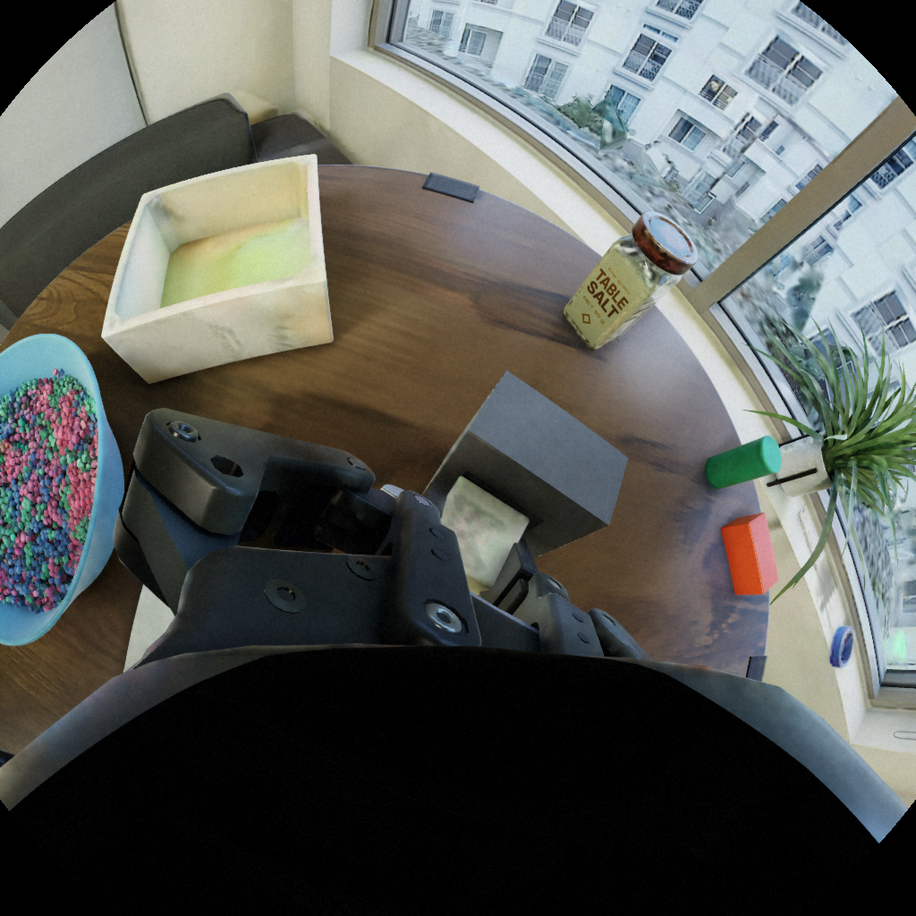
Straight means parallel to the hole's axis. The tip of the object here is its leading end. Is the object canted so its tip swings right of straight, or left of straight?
Right
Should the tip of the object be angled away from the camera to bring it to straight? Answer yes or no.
yes
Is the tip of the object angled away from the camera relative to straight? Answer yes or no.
no
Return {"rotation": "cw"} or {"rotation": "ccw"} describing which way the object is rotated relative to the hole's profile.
{"rotation": "ccw"}
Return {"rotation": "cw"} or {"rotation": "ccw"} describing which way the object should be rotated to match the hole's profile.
{"rotation": "cw"}
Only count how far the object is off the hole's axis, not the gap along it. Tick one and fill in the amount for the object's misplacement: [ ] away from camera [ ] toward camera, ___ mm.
Toward camera, 5 mm
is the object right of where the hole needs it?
no
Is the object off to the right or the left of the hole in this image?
The left
